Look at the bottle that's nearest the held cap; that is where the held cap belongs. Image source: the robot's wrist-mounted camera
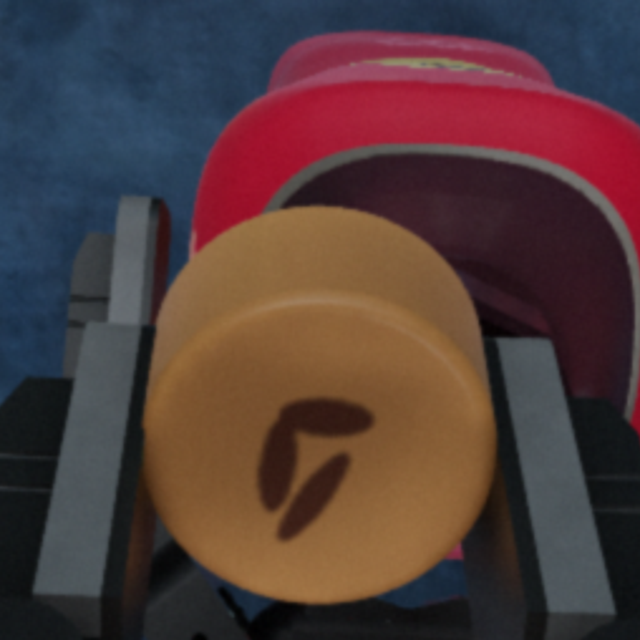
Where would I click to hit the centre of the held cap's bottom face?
[317, 355]

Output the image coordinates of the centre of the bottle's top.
[455, 420]

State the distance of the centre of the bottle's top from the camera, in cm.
18.1 cm

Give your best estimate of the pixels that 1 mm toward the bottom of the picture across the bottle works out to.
10.1

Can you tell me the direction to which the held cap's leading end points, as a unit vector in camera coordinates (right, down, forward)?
[0.01, -0.32, 0.95]

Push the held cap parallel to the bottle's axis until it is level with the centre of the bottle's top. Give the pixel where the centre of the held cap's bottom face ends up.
[320, 332]

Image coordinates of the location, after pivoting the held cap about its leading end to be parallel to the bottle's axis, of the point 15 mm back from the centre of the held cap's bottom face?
[312, 394]

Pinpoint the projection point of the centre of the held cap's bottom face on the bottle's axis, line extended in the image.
[461, 448]

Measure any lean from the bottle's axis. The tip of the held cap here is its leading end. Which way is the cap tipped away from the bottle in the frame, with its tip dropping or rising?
rising

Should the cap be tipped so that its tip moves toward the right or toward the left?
Its tip should move toward the right.

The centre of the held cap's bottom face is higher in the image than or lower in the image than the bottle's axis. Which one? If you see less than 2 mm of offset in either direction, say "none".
Higher

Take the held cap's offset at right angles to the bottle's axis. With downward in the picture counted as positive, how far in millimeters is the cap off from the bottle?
-9 mm
